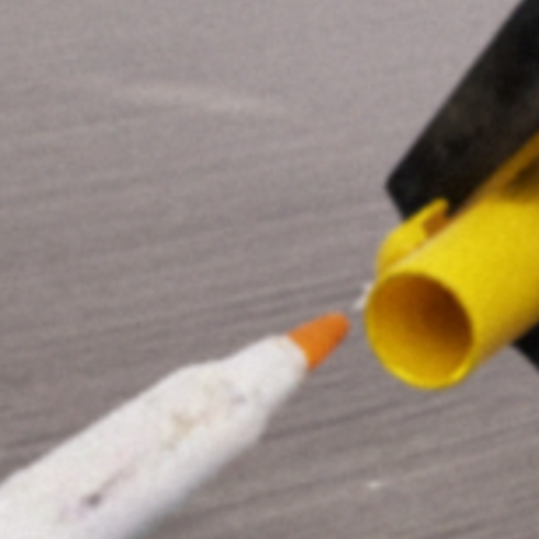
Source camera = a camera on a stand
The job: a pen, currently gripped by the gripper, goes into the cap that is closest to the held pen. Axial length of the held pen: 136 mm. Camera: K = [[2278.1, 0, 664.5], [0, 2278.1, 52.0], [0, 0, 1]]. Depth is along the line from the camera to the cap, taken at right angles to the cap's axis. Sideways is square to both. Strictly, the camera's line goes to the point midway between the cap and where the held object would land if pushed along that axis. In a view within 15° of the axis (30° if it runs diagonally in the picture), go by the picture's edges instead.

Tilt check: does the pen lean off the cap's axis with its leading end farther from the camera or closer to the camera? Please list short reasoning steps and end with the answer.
If it were straight, the pen would be seen about 38° from end-on
It's seen about 46° from end-on
Its rear end leans 46 - 38 = 8° farther from the camera, so its leading end points closer to the camera
Answer: Closer
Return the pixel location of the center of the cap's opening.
[420, 329]
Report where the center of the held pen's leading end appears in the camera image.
[343, 320]
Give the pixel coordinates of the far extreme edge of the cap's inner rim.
[383, 356]
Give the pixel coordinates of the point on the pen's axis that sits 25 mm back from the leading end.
[127, 475]
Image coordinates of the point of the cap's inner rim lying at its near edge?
[457, 302]
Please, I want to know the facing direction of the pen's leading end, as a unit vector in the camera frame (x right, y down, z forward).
[0.48, -0.33, 0.81]
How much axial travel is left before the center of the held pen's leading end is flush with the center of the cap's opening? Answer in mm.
8.5 mm
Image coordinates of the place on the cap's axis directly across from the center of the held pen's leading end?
[368, 369]
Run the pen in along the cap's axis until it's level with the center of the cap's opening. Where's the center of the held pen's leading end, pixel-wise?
[396, 283]
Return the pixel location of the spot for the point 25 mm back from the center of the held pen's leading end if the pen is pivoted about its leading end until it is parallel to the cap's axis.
[156, 453]
